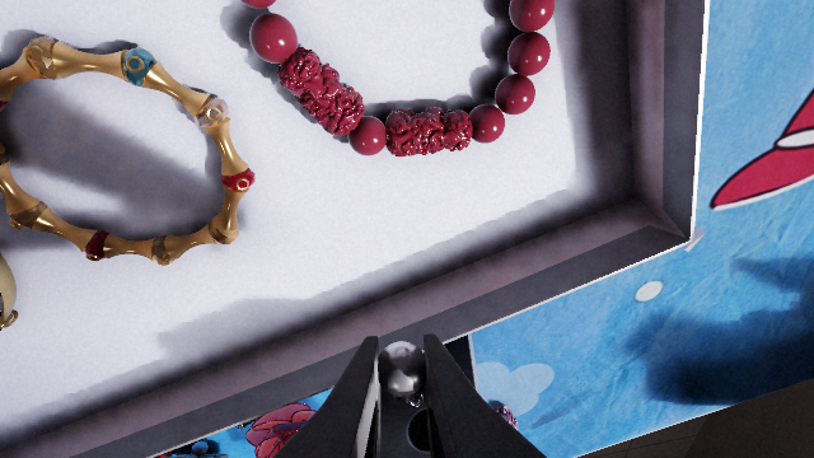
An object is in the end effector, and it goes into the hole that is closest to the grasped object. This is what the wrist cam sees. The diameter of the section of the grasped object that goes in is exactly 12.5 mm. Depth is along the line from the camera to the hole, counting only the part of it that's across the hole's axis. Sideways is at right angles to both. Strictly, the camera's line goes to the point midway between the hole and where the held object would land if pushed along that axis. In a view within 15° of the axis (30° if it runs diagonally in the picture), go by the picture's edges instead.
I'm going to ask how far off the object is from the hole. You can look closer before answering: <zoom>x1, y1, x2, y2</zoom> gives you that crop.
<zoom>380, 308, 530, 458</zoom>
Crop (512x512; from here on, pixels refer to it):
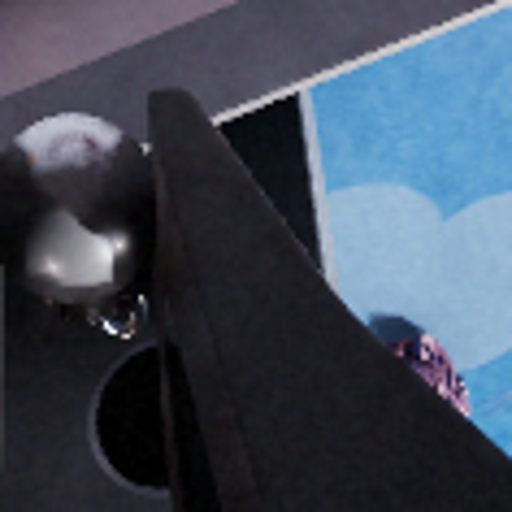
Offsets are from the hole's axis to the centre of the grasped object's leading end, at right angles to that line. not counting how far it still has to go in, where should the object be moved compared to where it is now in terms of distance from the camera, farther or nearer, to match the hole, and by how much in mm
farther, 10 mm
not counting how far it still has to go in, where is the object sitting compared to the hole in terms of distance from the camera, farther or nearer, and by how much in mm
nearer, 10 mm
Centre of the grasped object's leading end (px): (127, 336)
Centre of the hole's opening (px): (167, 412)
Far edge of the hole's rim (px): (140, 351)
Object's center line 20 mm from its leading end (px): (60, 173)
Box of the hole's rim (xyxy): [95, 343, 239, 488]
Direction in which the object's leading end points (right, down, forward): [0.26, 0.82, 0.51]
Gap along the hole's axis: 2.9 cm
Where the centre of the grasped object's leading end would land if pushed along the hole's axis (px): (201, 506)
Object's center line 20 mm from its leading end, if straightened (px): (61, 186)
